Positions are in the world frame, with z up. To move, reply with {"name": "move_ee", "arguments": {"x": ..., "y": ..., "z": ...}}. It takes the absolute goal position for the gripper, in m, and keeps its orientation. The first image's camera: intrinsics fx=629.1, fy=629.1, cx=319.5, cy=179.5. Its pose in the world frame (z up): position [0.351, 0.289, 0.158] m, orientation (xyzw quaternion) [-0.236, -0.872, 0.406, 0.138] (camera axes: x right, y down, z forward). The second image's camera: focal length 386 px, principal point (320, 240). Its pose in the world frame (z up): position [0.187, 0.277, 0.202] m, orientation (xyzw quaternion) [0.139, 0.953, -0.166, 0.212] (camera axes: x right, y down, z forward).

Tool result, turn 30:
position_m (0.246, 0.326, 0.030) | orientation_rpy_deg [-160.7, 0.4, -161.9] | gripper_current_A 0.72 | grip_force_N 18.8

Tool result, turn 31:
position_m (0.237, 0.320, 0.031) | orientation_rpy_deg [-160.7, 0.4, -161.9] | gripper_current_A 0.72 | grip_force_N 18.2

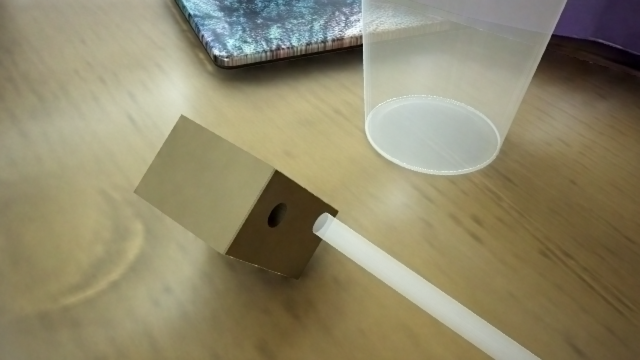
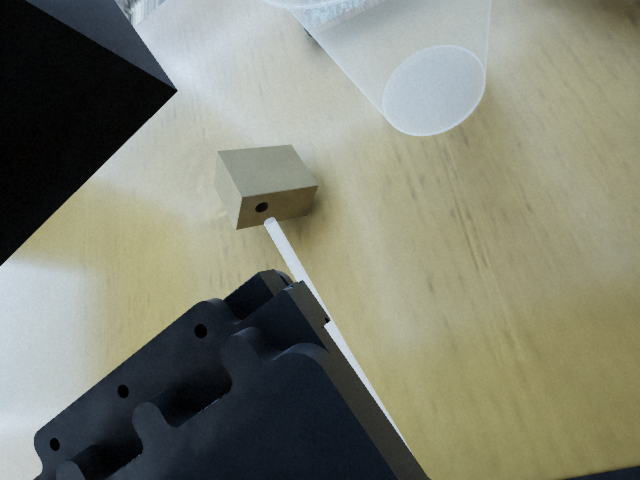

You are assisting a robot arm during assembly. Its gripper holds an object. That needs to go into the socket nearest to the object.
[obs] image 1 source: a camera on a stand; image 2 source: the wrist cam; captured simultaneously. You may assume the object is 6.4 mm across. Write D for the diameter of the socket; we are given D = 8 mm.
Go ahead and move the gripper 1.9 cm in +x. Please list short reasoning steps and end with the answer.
Now at (0.237, 0.320, 0.031)
Move by (0.019, 0.000, 0.000)
x: 0.237 + 0.019 = 0.256
y: 0.320 + 0.000 = 0.320
z: 0.031 + 0.000 = 0.031
Answer: {"name": "move_ee", "arguments": {"x": 0.256, "y": 0.320, "z": 0.031}}
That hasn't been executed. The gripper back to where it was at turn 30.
{"name": "move_ee", "arguments": {"x": 0.246, "y": 0.326, "z": 0.030}}
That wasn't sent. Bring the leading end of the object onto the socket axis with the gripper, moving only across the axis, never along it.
{"name": "move_ee", "arguments": {"x": 0.239, "y": 0.321, "z": 0.026}}
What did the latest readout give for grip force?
18.2 N
